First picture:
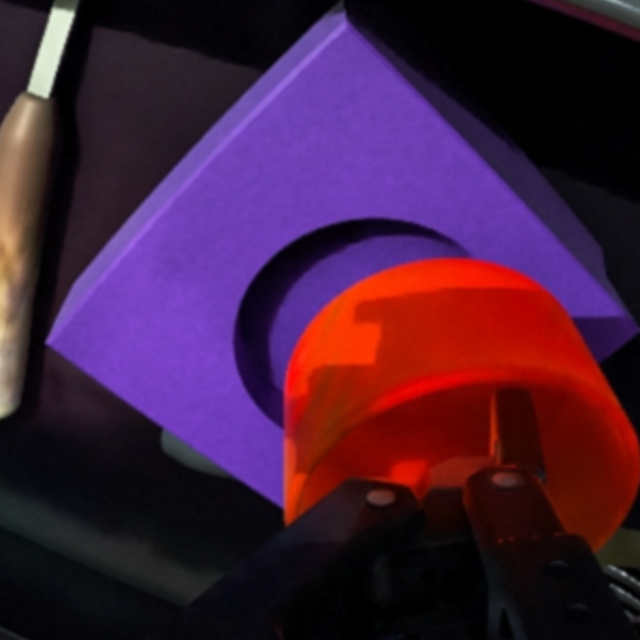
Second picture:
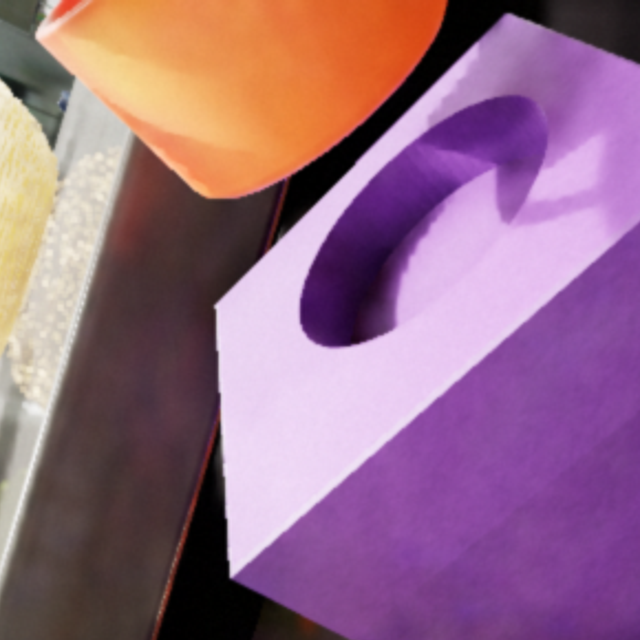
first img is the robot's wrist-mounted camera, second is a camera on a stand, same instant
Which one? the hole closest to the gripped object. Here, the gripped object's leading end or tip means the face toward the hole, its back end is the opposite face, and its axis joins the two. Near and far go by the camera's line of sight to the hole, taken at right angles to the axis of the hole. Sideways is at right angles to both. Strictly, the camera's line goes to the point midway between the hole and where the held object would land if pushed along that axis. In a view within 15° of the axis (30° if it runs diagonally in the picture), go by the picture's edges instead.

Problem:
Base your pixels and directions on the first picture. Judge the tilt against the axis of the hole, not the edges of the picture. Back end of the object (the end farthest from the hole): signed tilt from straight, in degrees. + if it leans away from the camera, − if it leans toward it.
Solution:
7°

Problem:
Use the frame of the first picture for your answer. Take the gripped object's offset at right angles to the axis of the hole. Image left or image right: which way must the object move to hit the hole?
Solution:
Image left

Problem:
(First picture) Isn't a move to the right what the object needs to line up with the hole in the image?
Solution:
No

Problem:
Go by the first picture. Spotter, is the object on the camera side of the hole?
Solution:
Yes
